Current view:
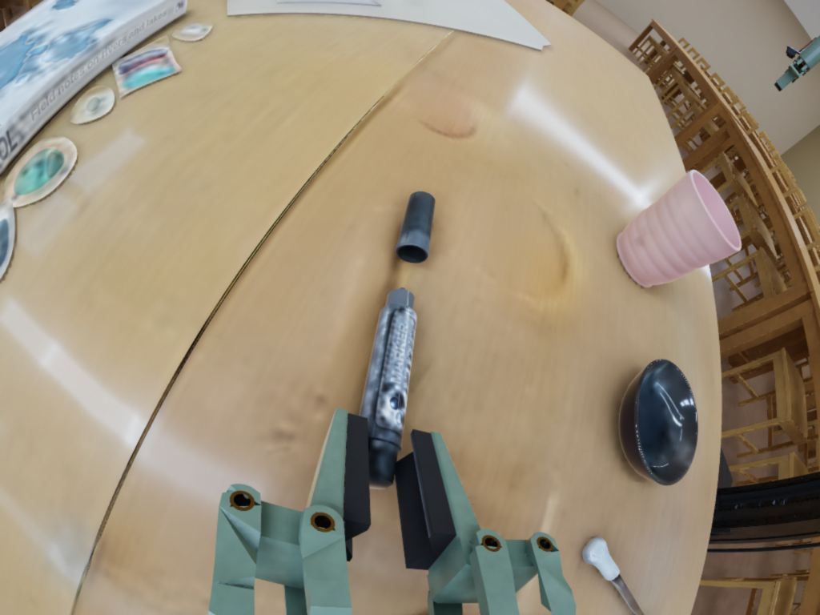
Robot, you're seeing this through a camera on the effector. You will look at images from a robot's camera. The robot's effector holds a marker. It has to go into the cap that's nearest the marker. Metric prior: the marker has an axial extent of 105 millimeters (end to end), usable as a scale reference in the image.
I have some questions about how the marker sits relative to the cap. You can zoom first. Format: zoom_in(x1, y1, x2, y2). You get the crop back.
zoom_in(290, 210, 480, 400)
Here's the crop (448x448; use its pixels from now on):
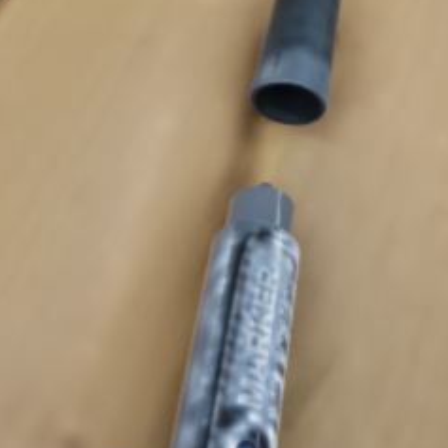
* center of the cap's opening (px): [288, 104]
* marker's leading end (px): [266, 184]
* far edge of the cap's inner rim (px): [284, 122]
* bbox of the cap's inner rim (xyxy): [255, 84, 321, 122]
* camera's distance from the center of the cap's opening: 21.0 cm
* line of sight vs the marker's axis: 46°
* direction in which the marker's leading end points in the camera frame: [0.10, -0.75, 0.65]
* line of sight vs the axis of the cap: 56°
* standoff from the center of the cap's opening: 21.9 mm
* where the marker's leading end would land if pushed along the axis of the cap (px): [281, 107]
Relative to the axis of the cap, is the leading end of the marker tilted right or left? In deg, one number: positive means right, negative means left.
-1
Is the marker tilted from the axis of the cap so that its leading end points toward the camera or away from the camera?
away
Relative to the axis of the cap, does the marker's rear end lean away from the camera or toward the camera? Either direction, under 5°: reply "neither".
toward
